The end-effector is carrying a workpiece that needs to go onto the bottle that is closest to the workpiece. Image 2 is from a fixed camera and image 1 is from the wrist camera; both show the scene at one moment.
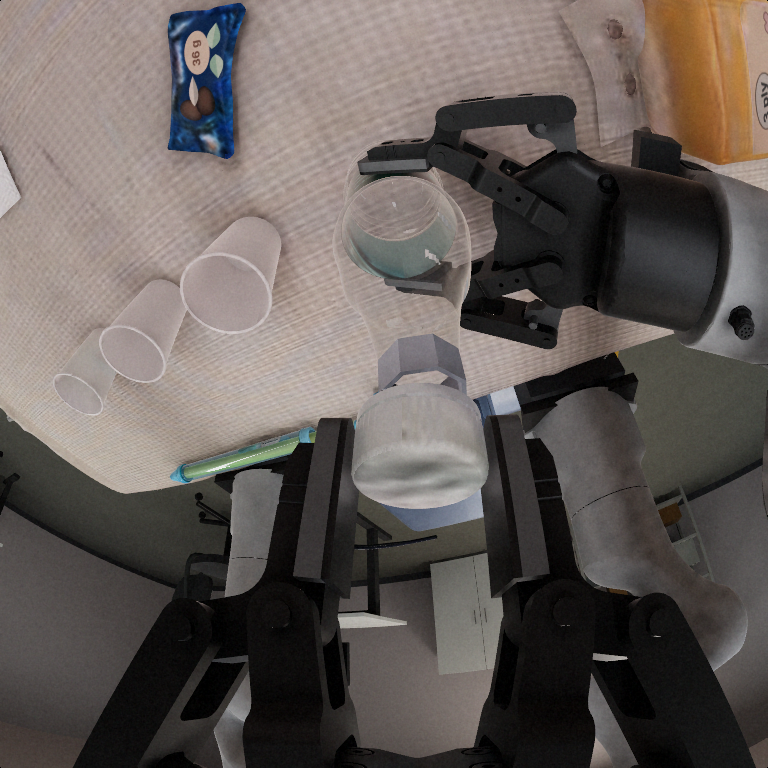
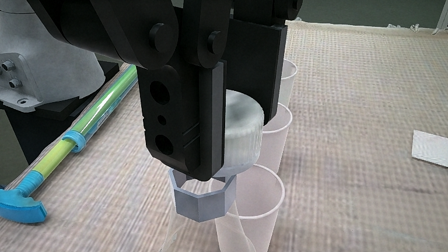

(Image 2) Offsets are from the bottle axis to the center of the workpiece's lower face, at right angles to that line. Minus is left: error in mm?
5.7 mm
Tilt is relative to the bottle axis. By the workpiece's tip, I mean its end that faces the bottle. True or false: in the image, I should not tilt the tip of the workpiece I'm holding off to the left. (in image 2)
True
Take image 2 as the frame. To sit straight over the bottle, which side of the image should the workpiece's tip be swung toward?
Right
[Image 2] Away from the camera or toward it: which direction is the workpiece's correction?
Away from the camera.
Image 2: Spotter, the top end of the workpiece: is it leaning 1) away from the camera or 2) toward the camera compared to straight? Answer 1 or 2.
1
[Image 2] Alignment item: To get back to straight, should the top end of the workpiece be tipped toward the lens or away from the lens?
The top end should be tipped 3.1° toward the lens.
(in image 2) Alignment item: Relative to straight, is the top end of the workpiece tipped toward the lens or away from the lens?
The top end is tipped 3.1° away from the lens.
